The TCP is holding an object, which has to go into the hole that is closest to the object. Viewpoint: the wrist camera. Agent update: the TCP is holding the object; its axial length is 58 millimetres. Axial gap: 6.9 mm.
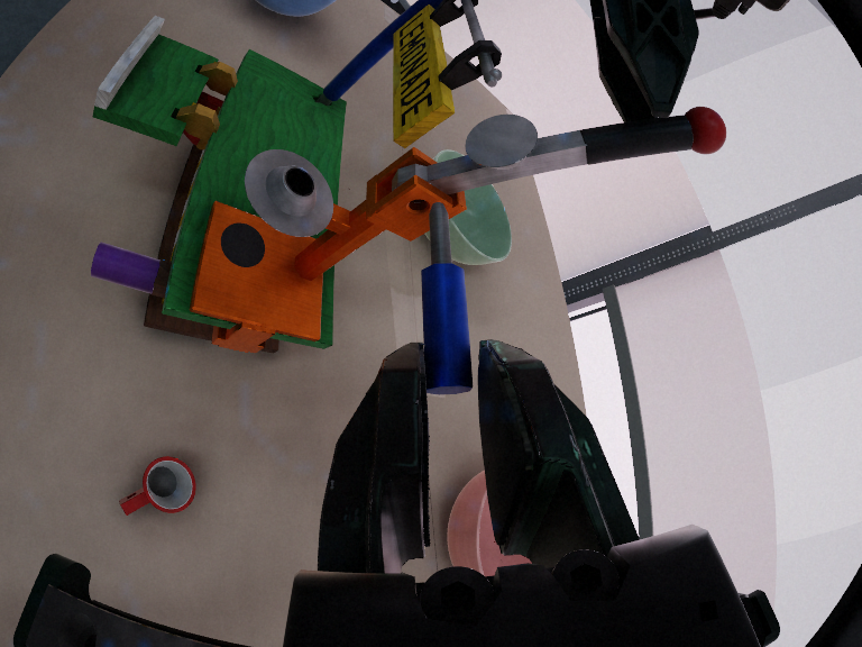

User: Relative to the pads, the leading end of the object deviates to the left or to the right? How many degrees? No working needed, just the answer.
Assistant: 0°
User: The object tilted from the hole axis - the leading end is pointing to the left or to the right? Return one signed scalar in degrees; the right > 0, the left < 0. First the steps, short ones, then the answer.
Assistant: Leading end at (437, 205)
50 mm back along its center line: (447, 359)
If it were straight, that would be at (450, 359)
The difference has a component of 3.2 px to the left
At about 3.78 px/mm, that's 3.2 / 3.78 = 0.8 mm
Its tail end leans asin(0.8 / 50) = 1° that way, so its leading end points to the right
=> 1
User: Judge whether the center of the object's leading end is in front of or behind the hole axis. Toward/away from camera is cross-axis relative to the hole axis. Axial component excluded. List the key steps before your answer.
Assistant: Leading end at (437, 205), hole at (418, 206)
Gap along the axis ≈ 6.9 mm
Pushed straight in, it lands at (436, 188)
Its miss has a component of 16.5 px toward the viewer
Scale that way ≈ 1.81 px/mm
Offset = 16.5 / 1.81 = 9.1 mm
=> in front
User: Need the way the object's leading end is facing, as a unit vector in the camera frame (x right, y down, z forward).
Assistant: [-0.04, -0.94, 0.34]
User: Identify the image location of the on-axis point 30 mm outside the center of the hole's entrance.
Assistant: (422, 284)
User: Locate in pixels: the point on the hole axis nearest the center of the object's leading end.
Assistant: (419, 222)
